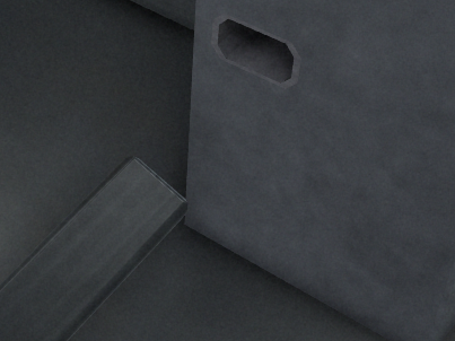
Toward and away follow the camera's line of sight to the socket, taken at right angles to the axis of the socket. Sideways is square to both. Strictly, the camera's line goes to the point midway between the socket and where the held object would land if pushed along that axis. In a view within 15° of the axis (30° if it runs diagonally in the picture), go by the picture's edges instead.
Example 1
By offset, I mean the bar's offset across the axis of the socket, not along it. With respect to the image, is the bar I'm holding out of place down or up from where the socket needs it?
down
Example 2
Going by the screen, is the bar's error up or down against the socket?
The error is down on the screen.
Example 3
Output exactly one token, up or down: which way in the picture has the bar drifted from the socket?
down
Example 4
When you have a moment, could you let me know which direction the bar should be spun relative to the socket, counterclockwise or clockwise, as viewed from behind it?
Counterclockwise
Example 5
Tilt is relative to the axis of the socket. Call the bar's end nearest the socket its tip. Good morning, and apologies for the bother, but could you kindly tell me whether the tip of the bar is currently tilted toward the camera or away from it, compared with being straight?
Toward
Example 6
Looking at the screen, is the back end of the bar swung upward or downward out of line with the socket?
downward
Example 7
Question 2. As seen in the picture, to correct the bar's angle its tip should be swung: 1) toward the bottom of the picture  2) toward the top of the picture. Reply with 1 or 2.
1
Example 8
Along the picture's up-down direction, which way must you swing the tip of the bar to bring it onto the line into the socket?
Downward
